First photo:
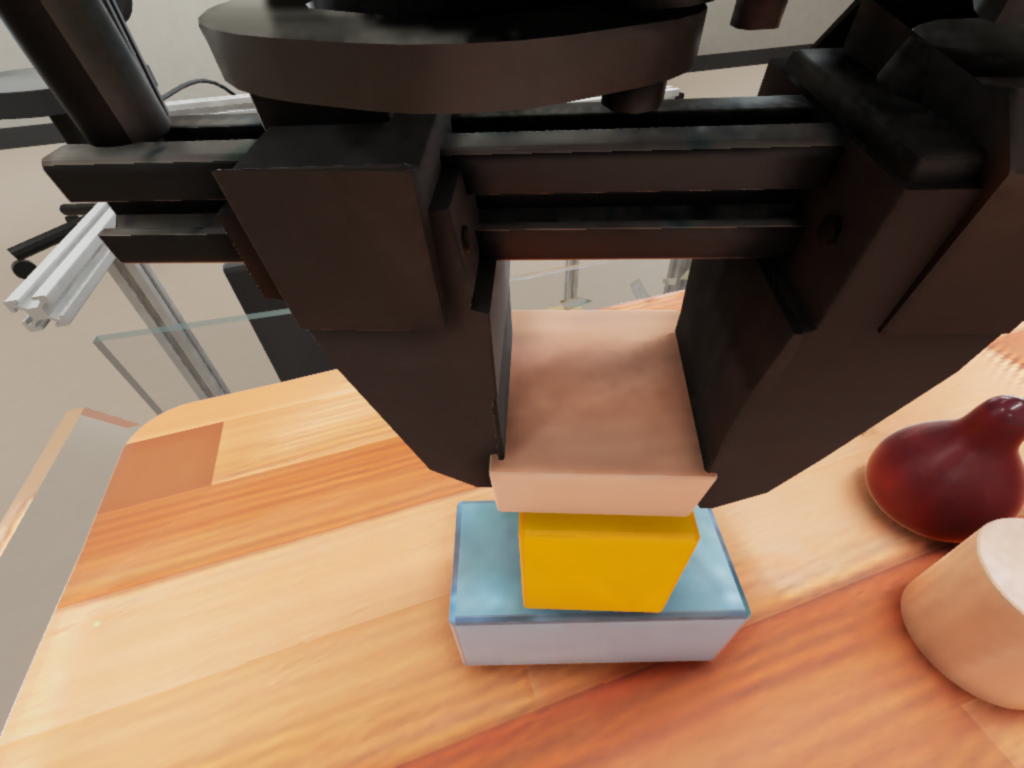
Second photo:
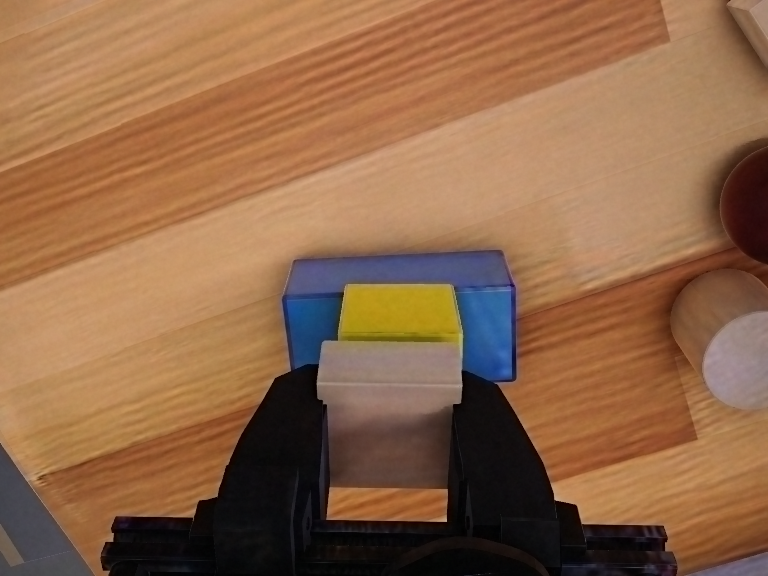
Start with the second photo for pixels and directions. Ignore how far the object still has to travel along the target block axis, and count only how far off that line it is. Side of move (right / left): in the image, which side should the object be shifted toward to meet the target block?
Right

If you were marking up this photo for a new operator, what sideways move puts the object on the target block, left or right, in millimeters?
Right, 2.4 mm

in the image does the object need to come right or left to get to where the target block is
right

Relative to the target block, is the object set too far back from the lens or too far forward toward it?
Too far forward toward the lens, 2.2 mm.

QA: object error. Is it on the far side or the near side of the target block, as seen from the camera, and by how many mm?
Near side, 2.2 mm

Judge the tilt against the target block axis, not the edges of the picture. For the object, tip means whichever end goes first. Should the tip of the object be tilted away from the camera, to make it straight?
Yes

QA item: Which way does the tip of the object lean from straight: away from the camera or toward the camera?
The tip leans 11° toward the camera.

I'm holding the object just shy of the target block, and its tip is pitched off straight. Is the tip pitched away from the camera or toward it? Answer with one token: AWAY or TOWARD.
TOWARD
